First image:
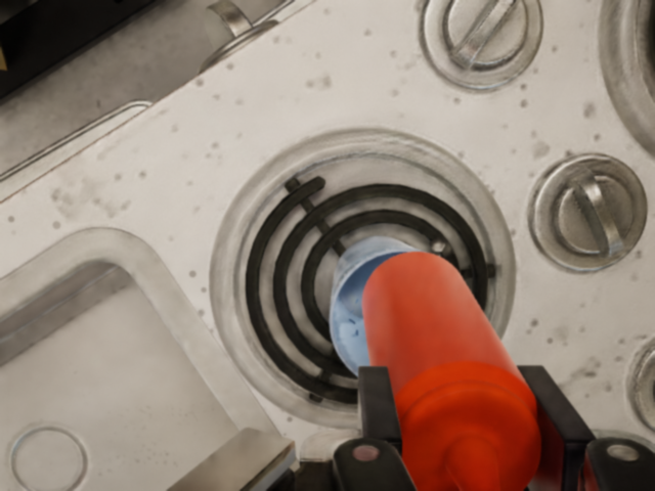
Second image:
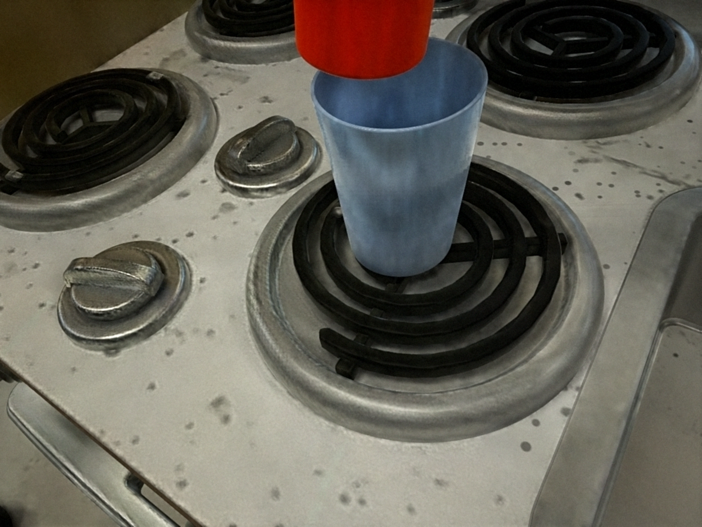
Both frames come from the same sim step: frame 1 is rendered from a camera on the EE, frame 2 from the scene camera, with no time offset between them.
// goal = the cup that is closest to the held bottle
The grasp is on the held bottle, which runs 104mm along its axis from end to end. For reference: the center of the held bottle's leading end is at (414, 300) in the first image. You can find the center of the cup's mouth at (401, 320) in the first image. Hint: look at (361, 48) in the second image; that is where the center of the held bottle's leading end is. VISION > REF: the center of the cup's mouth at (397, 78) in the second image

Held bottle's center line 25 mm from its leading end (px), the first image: (425, 331)
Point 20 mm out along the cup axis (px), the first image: (412, 336)
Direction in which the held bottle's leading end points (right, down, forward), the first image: [-0.01, -0.27, 0.96]
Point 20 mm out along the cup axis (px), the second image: (393, 3)
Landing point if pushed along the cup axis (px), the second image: (365, 86)
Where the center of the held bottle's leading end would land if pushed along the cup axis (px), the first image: (408, 293)
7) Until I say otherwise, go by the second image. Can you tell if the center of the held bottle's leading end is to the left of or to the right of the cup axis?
Left
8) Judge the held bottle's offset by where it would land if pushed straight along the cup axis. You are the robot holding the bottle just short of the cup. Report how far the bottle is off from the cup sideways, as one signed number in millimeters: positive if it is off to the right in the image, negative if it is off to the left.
-9.1 mm
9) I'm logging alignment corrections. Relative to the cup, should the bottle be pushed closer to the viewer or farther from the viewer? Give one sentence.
It should be pushed farther from the viewer.
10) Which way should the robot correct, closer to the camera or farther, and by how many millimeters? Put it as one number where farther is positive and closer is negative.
+1.8 mm
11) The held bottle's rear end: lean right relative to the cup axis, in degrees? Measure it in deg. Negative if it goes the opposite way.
9
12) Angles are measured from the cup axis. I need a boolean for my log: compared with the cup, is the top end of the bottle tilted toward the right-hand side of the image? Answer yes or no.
yes
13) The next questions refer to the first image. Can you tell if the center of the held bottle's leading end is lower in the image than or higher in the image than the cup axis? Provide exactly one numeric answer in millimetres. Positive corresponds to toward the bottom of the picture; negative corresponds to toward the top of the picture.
-9.0
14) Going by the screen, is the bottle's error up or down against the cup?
The error is up on the screen.
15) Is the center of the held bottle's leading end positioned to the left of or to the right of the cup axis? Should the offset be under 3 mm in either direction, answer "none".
none
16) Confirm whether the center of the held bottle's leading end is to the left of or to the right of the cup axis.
Right
